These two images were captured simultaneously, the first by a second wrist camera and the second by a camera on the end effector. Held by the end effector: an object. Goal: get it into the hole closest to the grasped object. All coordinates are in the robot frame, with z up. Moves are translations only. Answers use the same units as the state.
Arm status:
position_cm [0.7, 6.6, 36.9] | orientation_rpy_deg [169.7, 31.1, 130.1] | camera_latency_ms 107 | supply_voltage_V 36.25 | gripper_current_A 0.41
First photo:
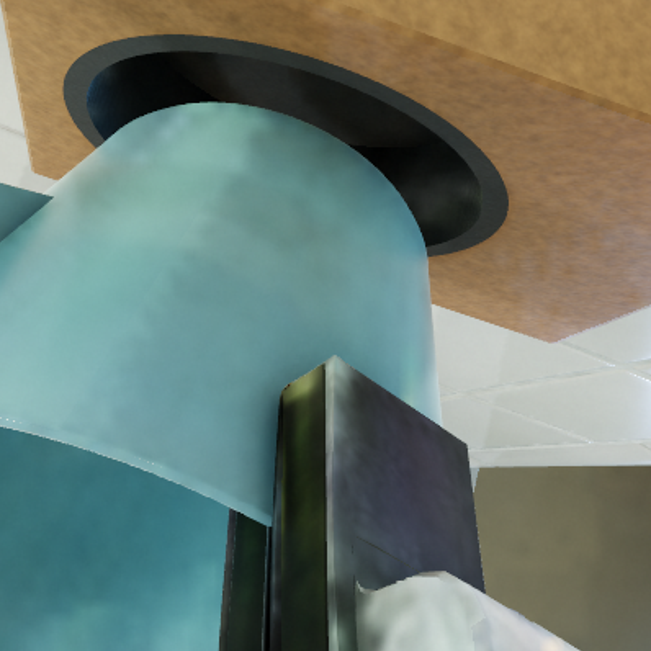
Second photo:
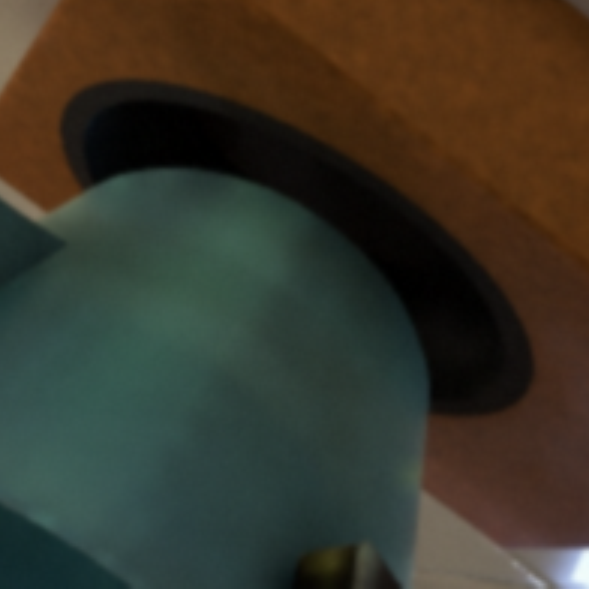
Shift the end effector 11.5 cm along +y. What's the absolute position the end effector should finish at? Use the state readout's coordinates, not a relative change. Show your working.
Now at [0.7, 6.6, 36.9]
Move by [0.0, 11.5, 0.0]
x: 0.7 + 0.0 = 0.7
y: 6.6 + 11.5 = 18.1
z: 36.9 + 0.0 = 36.9
Answer: [0.7, 18.1, 36.9]
